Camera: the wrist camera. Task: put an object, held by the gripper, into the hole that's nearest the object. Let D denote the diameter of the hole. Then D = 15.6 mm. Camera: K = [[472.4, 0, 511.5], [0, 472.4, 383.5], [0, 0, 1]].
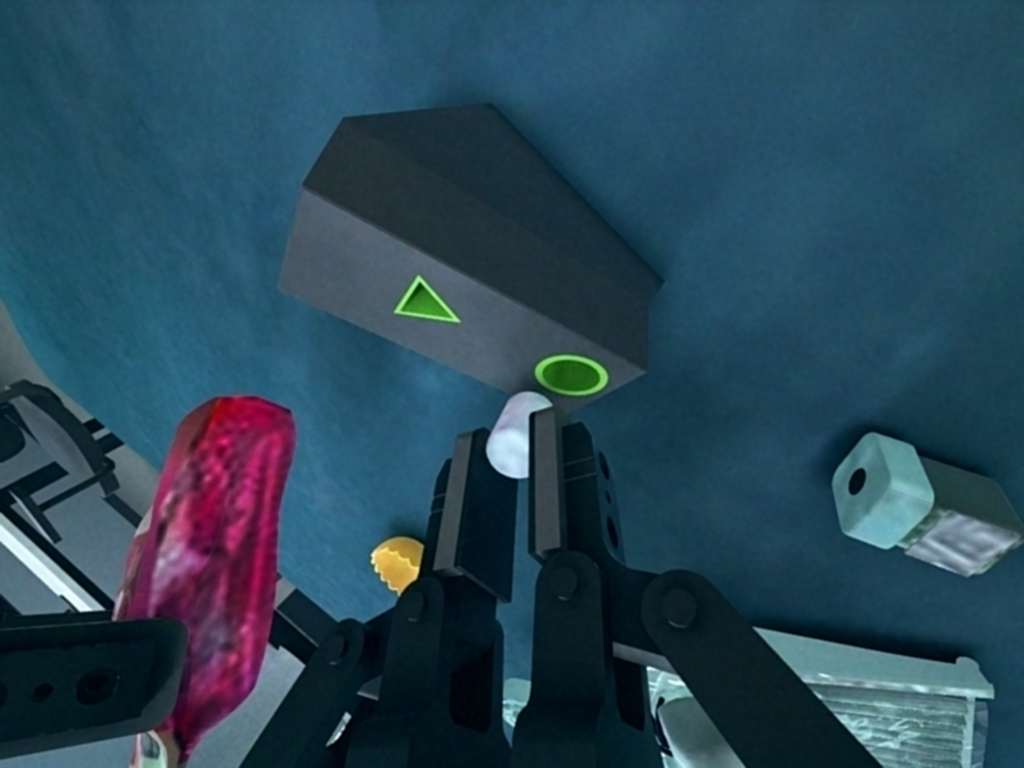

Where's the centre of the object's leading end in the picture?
(530, 413)
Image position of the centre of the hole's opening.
(570, 376)
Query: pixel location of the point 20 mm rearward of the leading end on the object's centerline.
(515, 453)
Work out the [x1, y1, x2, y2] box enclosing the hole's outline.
[542, 359, 600, 391]
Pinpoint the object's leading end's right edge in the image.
(556, 418)
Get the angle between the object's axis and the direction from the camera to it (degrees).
32 degrees
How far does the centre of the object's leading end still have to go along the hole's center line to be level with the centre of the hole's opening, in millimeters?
7 mm
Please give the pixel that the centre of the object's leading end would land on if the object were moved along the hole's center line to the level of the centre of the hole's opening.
(534, 390)
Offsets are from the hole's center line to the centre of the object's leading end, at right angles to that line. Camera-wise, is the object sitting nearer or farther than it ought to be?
farther
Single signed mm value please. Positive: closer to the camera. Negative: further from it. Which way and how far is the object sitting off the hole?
-10
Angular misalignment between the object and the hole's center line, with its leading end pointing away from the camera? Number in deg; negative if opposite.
31
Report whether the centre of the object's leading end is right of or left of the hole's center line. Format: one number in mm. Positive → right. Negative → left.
-10
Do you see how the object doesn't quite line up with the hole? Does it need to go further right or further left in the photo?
It needs to go further right.
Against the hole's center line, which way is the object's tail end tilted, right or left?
left
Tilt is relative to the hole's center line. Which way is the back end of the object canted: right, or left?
It's canted left.
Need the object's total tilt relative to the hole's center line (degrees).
32 degrees
